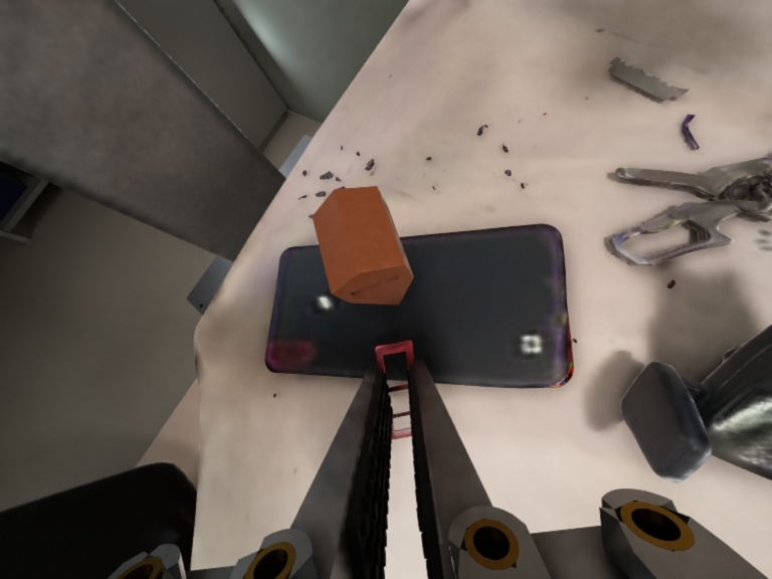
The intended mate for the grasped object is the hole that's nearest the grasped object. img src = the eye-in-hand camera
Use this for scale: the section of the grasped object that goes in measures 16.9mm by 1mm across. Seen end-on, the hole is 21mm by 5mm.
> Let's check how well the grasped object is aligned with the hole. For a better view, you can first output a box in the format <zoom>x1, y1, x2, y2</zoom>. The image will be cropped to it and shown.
<zoom>260, 220, 540, 500</zoom>
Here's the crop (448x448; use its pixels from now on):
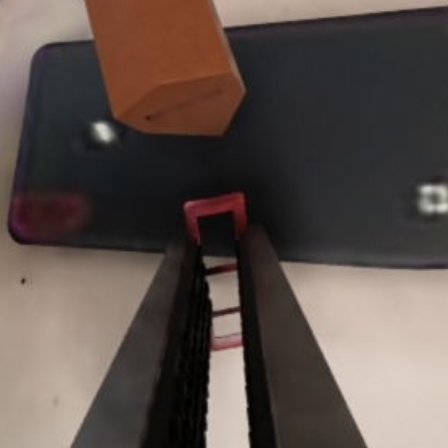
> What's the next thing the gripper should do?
Tilt the grasped object's rear end 7° to the right and 14° toward the viewer, pivoting on its leading end. Twist it 6° anticlockwise, as seen from its rear end. Move the grasped object 12.9 mm toward the viewer. Then guide it straight in.
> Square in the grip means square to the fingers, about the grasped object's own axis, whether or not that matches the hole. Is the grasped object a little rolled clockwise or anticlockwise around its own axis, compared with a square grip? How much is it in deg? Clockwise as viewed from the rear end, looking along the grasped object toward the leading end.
Anticlockwise, 3°
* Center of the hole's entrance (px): (183, 105)
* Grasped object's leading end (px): (212, 196)
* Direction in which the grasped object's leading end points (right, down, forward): [-0.18, -0.98, 0.09]
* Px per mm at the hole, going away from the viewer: 1.3
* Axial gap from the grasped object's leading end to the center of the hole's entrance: 22.9 mm
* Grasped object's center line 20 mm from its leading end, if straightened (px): (236, 272)
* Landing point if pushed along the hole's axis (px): (189, 119)
